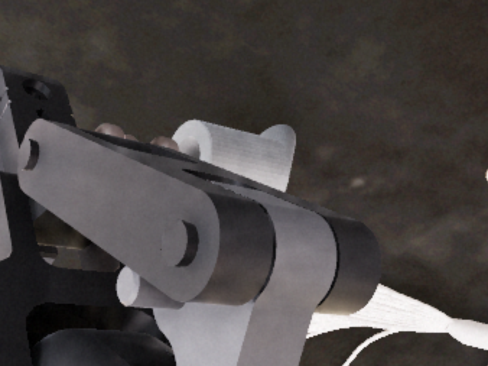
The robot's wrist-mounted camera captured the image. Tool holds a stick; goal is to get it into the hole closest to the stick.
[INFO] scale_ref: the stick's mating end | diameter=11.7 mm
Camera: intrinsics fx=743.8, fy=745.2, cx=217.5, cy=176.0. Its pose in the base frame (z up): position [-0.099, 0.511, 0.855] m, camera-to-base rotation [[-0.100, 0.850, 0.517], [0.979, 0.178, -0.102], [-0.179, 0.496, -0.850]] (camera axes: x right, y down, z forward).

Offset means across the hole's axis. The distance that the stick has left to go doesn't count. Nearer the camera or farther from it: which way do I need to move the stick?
Farther from it.

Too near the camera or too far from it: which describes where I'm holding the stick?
Too near the camera.

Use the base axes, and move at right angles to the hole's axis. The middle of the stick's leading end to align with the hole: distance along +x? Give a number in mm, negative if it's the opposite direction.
-0.7

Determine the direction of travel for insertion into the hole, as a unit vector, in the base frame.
[0.36, 0.75, -0.56]

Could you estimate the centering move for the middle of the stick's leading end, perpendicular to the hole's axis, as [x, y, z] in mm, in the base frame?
[-0.7, -0.7, -1.4]

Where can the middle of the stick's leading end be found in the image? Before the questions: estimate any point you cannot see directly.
[170, 160]

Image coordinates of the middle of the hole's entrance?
[186, 159]

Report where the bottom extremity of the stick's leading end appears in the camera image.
[165, 182]

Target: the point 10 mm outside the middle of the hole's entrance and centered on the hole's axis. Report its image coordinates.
[155, 152]

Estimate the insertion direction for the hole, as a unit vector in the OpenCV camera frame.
[0.80, 0.16, 0.58]

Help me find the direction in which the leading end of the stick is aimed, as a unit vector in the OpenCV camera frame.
[0.80, 0.17, 0.57]

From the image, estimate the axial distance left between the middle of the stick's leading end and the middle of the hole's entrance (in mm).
5.7

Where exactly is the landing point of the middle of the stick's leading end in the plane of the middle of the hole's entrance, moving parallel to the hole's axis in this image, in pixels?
[187, 164]

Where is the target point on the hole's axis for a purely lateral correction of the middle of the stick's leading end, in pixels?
[169, 155]

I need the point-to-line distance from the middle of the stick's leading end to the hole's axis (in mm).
1.7
